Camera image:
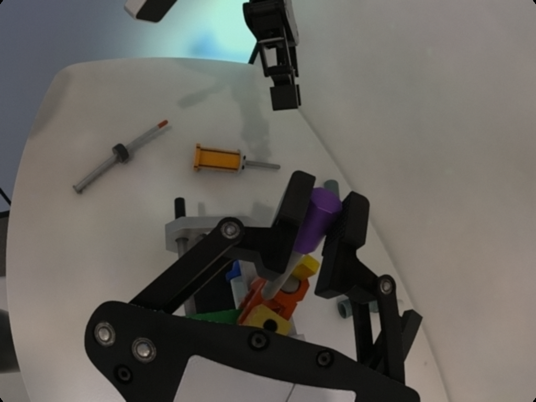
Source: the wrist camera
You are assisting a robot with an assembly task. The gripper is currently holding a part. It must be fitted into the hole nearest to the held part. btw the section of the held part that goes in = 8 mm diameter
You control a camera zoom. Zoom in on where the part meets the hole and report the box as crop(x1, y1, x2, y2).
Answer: crop(220, 240, 330, 350)
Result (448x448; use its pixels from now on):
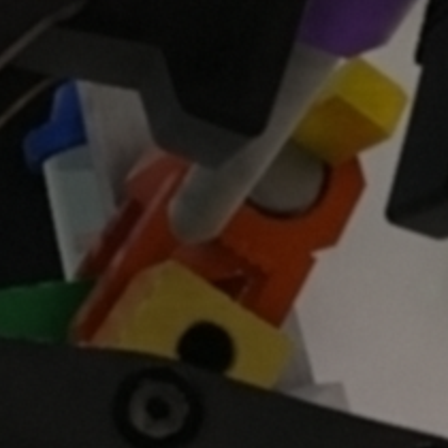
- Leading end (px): [188, 227]
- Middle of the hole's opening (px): [206, 350]
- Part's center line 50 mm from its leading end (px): [322, 18]
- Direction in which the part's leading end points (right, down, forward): [-0.28, 0.73, 0.62]
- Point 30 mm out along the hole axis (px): [303, 335]
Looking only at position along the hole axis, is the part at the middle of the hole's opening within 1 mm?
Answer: No
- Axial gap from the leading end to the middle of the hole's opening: 8 mm
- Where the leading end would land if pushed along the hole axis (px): [169, 236]
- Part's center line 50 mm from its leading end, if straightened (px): [376, 132]
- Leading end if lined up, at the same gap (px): [227, 347]
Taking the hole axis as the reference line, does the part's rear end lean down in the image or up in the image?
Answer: Up
